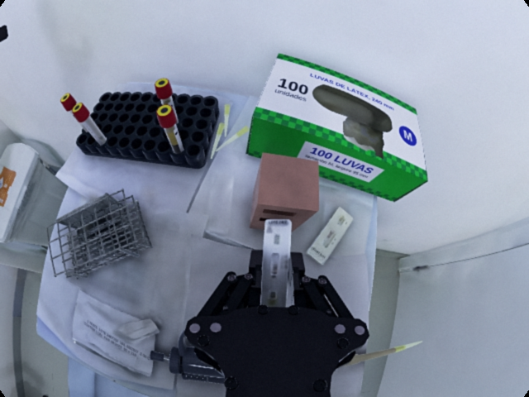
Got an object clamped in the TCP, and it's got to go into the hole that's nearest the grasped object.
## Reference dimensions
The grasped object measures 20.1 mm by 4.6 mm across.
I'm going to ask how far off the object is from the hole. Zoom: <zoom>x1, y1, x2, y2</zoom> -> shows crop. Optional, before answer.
<zoom>220, 190, 340, 310</zoom>
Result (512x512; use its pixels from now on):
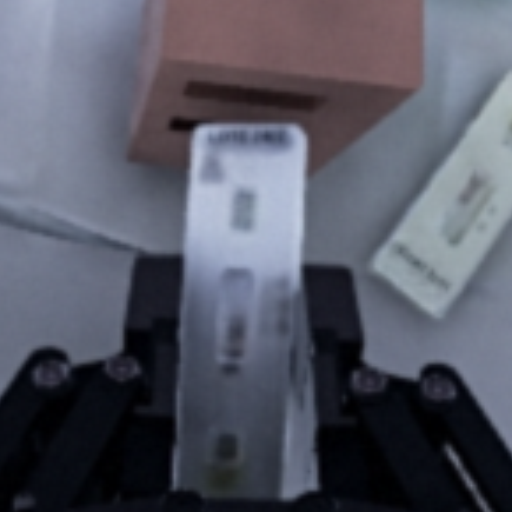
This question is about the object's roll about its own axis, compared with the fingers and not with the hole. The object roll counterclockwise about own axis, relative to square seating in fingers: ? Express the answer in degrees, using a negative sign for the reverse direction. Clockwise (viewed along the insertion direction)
15
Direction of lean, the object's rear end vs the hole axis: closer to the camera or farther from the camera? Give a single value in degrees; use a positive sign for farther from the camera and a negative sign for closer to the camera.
-2
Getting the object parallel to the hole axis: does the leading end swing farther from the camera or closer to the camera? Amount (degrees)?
Closer, 2 degrees
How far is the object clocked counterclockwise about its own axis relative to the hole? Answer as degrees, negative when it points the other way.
22
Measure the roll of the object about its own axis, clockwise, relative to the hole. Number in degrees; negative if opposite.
-22
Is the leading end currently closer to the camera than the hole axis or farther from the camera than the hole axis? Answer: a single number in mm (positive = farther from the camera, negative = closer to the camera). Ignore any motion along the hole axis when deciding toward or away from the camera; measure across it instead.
0.0
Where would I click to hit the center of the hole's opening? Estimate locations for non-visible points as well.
(254, 96)
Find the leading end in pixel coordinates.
(250, 127)
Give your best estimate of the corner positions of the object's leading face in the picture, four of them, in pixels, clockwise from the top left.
(193, 123), (303, 123), (306, 131), (199, 131)
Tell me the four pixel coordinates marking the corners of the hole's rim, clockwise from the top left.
(188, 80), (330, 97), (315, 112), (181, 96)
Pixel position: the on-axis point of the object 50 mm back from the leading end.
(230, 408)
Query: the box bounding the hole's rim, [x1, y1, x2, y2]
[181, 80, 330, 112]
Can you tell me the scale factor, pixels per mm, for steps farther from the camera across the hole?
1.6
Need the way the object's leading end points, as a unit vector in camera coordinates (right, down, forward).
[0.08, -0.92, 0.38]
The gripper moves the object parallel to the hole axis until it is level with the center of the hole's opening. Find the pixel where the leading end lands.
(252, 96)
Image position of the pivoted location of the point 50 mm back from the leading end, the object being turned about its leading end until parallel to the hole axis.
(228, 408)
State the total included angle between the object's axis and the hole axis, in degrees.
2 degrees
